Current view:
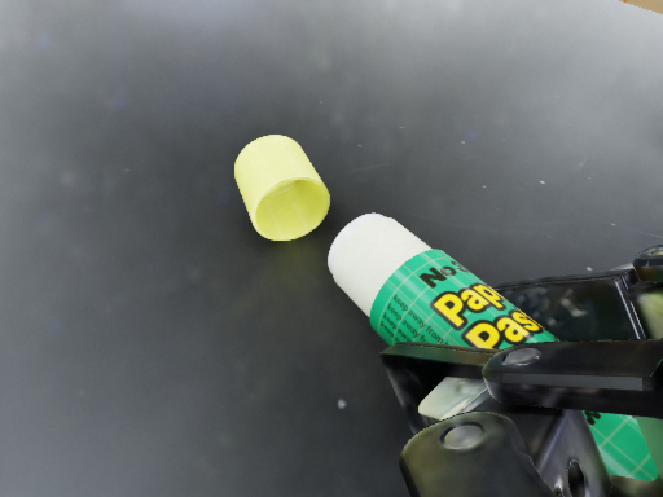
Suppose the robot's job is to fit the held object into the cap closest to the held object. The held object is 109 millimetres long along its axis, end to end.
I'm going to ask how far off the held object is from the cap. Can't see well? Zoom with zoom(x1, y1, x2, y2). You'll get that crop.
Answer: zoom(170, 110, 520, 460)
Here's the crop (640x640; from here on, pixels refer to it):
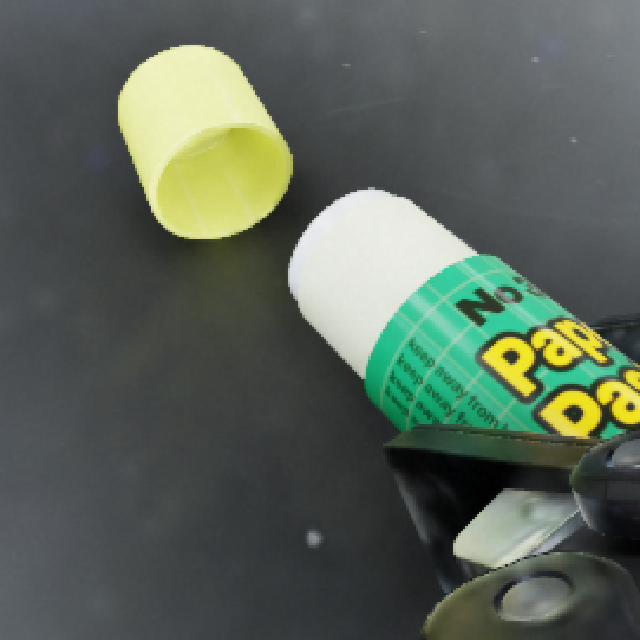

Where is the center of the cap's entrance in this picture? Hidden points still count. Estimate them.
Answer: (223,184)

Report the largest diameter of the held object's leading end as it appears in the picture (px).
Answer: 141 px

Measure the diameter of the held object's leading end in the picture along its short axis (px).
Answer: 82 px

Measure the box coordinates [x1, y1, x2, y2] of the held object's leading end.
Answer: [286, 187, 398, 305]

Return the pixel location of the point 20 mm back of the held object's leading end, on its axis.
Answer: (419,316)

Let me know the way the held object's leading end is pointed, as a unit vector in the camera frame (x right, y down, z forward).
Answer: [-0.56, -0.55, 0.62]

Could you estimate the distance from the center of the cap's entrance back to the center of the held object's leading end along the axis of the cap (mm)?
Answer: 31 mm

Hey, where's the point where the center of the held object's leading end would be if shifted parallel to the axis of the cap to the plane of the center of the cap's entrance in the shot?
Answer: (281,143)

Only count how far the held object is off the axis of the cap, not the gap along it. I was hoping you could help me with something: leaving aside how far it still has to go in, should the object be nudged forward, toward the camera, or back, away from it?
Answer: back

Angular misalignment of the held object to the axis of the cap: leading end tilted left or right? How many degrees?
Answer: Left, 14°

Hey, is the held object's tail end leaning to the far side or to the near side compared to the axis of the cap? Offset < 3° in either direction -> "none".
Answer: none

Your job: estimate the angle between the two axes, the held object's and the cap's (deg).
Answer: 14°
